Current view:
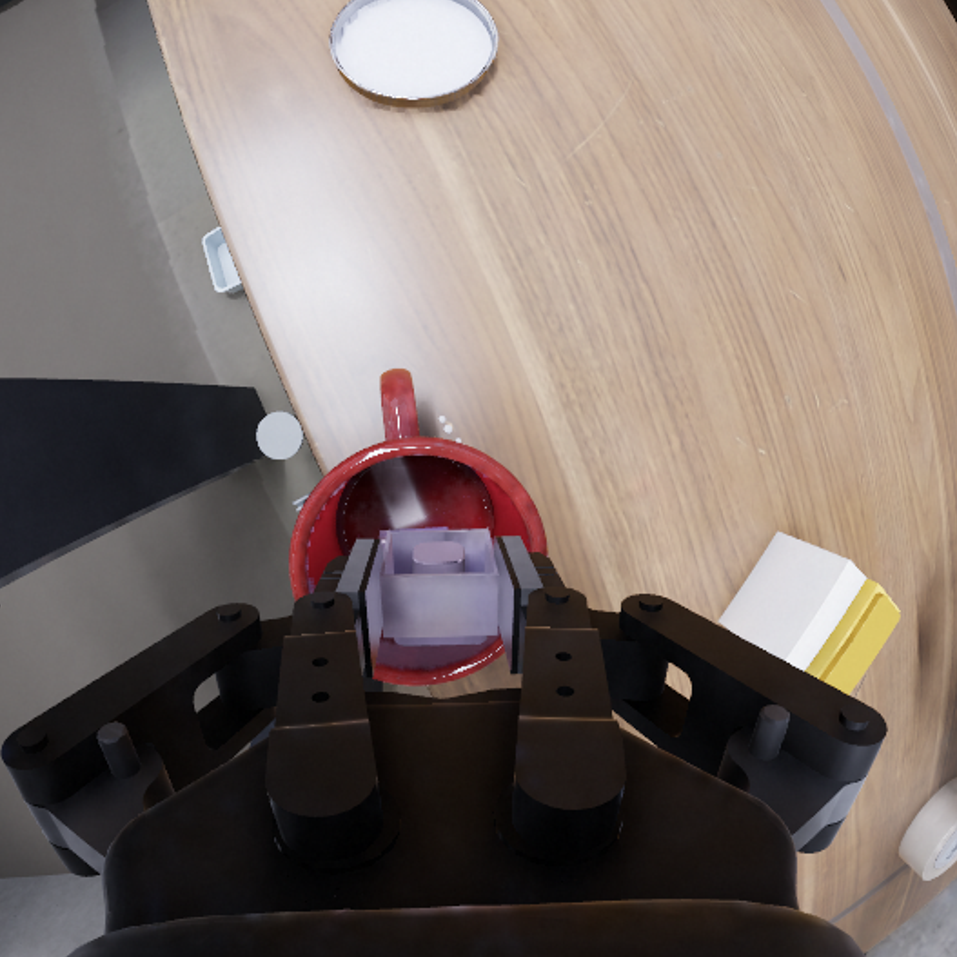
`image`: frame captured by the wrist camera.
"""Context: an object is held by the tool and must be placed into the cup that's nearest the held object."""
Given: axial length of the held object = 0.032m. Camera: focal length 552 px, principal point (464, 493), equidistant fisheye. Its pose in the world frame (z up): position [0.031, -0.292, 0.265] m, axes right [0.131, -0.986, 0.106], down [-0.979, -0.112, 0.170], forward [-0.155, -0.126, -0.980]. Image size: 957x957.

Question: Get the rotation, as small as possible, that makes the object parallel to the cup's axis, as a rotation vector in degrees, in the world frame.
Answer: [2, 9, 0]
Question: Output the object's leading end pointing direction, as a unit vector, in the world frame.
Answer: [0.15, -0.03, -0.99]
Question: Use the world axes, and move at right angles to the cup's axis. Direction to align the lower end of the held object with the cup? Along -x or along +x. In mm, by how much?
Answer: 9.8 mm -x
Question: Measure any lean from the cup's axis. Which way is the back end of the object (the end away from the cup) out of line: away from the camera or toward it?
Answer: Away from the camera
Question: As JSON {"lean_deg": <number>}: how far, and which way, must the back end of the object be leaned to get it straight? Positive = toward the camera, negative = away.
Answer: {"lean_deg": 8}
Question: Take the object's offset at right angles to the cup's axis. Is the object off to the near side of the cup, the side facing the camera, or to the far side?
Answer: near
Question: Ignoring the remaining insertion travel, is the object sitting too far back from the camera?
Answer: No.
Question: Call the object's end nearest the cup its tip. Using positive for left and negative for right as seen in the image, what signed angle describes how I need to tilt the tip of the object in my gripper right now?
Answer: 4°
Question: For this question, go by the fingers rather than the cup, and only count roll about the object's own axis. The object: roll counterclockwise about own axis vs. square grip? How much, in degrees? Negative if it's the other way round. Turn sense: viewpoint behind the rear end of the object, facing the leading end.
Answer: 0
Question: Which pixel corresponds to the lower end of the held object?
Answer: (438, 557)
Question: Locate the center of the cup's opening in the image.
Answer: (419, 571)
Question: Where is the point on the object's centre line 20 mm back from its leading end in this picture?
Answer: (439, 587)
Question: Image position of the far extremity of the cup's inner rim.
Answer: (436, 674)
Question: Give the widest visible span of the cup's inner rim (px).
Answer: 232
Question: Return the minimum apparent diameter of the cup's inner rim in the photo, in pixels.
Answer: 219
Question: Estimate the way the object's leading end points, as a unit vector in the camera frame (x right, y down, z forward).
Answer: [-0.05, -0.31, 0.95]
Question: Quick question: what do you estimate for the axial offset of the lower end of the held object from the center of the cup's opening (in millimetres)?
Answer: 14.7
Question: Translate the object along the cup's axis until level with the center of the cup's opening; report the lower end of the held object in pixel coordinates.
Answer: (436, 545)
